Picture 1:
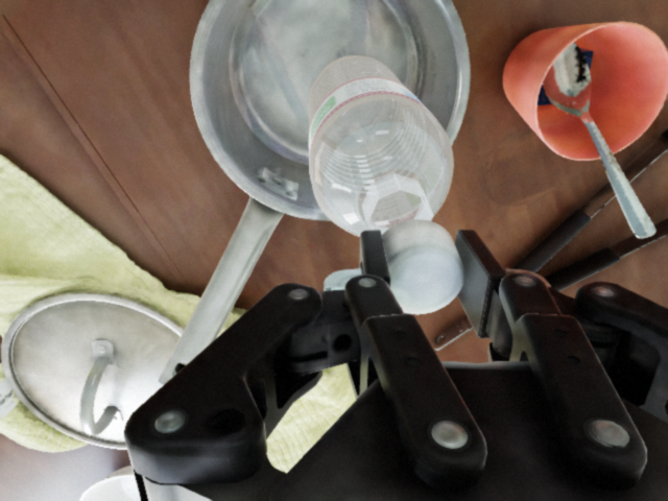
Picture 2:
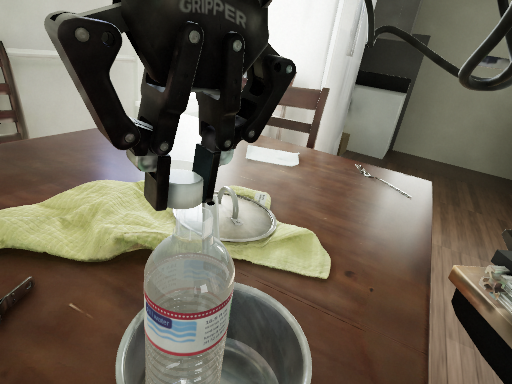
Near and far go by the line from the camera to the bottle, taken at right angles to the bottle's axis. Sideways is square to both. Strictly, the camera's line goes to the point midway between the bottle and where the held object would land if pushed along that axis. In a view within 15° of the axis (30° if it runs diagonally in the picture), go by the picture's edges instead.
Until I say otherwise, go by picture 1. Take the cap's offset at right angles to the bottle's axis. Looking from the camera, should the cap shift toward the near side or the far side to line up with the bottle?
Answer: Near side
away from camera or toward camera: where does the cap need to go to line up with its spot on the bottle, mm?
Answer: toward camera, 13.1 mm
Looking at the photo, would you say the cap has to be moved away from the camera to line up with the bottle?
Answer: No
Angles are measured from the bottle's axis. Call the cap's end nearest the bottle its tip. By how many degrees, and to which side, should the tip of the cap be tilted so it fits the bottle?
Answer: 3° to the left
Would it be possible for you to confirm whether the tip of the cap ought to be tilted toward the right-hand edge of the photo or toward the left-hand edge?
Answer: It ought to be tilted toward the left-hand edge.
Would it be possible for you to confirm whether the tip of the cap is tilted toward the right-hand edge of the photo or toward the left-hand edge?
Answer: It is tilted toward the right-hand edge.
